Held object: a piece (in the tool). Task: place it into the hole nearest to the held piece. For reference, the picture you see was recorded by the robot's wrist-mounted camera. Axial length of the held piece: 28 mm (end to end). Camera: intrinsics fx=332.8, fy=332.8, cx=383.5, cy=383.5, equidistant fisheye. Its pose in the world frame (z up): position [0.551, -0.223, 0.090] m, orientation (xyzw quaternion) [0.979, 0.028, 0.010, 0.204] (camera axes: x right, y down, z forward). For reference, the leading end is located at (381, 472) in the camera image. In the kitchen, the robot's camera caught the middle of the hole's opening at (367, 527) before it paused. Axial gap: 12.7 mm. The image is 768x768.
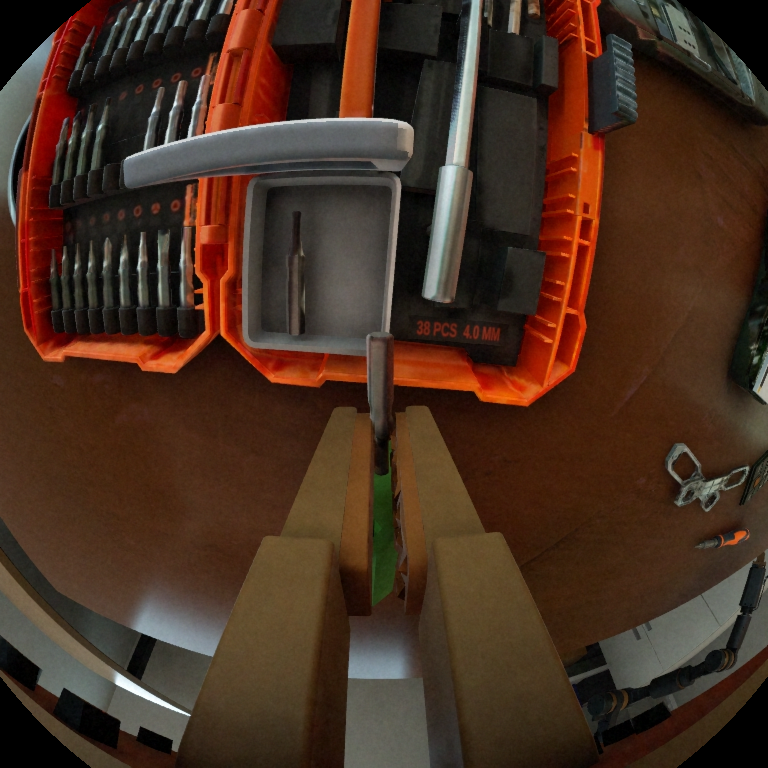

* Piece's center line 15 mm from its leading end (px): (380, 405)
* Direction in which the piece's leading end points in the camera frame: [0.01, 0.92, 0.39]
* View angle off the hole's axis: 42 deg
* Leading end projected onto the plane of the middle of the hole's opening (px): (378, 515)
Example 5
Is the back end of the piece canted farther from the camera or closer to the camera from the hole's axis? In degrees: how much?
0 deg
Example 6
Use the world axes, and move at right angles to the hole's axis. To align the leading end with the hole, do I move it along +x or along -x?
-x
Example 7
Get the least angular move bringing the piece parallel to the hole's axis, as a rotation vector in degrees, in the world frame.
[0, 0, -4]
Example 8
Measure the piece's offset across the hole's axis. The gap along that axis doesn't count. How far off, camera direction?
4 mm too far from the camera.
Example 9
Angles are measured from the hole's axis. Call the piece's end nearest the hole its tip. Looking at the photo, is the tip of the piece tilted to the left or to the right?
To the right.
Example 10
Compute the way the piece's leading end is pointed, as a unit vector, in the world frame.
[0.07, -1.00, 0.01]
